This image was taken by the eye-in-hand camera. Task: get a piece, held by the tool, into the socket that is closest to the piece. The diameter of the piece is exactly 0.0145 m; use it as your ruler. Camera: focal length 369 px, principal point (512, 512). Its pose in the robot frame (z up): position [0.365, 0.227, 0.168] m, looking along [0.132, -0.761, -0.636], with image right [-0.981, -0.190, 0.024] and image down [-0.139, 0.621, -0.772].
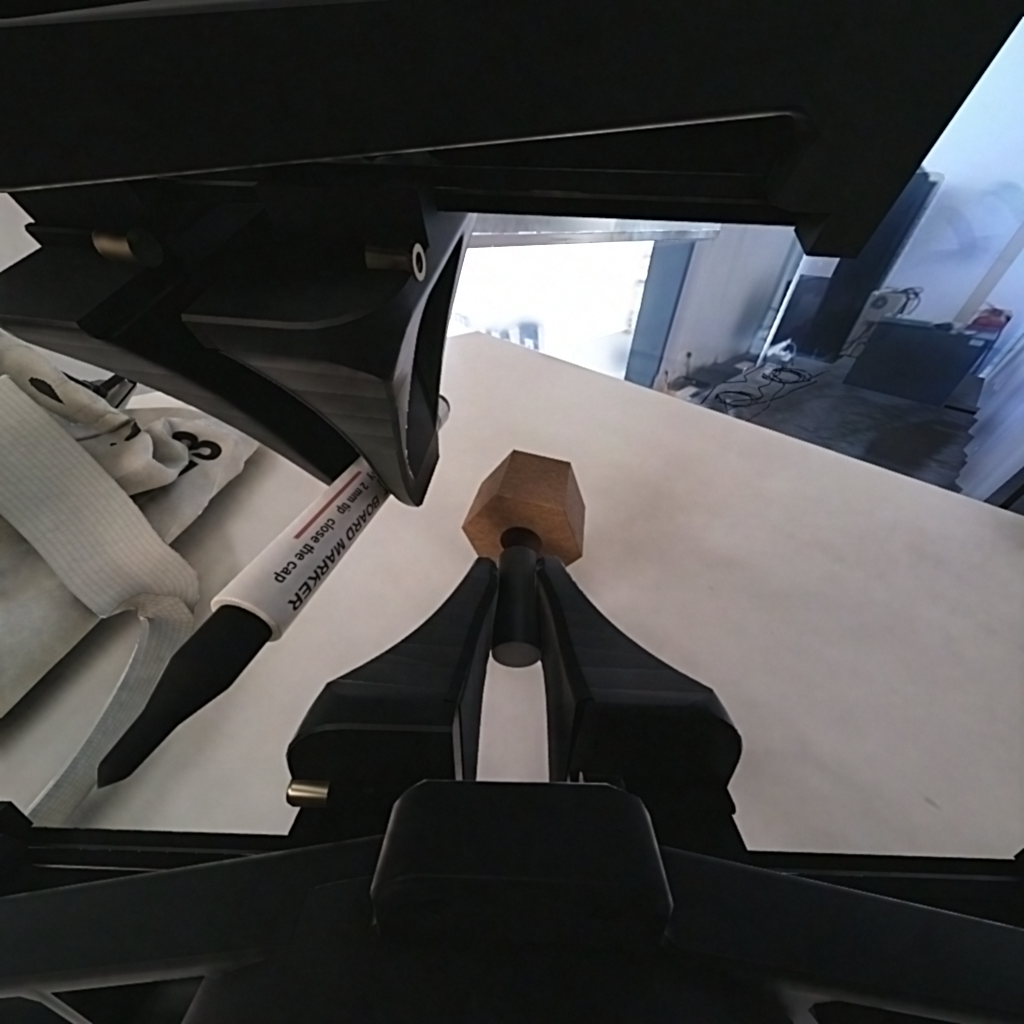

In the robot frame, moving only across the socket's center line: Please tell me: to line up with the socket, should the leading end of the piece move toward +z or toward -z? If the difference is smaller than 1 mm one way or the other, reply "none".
-z
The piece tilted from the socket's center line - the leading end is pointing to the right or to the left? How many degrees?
Left, 9°
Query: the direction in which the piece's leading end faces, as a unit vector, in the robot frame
[0.16, -0.99, 0.00]
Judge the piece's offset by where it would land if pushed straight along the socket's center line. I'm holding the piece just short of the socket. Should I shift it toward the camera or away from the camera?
I should shift it away from the camera.
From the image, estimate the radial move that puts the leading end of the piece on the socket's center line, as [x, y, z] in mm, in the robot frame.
[1.4, 0.0, -5.5]
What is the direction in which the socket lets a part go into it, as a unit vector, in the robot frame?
[0.00, -1.00, 0.00]
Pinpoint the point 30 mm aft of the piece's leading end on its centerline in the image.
(516, 637)
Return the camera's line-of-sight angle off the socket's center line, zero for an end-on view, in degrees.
45°
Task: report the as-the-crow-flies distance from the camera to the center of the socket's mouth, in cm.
14.4 cm
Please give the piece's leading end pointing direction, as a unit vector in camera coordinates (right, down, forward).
[0.03, -0.64, 0.77]
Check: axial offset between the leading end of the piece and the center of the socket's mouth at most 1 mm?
No
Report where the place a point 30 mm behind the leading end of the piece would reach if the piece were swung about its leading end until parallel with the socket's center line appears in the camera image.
(500, 635)
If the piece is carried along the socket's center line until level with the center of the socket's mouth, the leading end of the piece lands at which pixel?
(525, 533)
